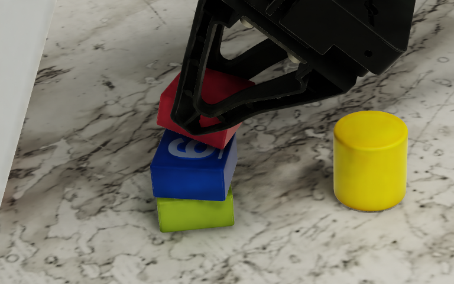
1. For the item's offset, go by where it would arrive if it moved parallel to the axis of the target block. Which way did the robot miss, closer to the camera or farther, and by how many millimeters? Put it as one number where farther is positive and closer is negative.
+12.7 mm

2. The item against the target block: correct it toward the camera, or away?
toward the camera

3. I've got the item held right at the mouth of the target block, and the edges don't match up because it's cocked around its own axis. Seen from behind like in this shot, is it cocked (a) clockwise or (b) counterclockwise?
a

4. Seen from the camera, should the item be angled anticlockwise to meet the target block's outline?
Yes

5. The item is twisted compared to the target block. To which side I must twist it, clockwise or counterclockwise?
Counterclockwise

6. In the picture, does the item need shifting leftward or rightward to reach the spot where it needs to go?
It needs shifting leftward.

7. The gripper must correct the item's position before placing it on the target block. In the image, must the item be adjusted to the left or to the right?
To the left

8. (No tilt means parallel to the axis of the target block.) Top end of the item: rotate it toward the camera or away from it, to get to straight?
Away

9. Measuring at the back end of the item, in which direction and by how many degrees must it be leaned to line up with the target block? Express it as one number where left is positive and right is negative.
+12.0°

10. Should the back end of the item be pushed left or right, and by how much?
Left, 12.0°

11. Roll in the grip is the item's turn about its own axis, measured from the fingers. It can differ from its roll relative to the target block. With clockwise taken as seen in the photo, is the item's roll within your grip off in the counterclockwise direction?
No

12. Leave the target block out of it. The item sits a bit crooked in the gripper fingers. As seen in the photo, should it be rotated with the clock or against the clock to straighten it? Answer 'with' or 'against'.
against

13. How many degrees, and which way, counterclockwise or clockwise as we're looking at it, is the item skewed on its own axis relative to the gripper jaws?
9.9 degrees clockwise
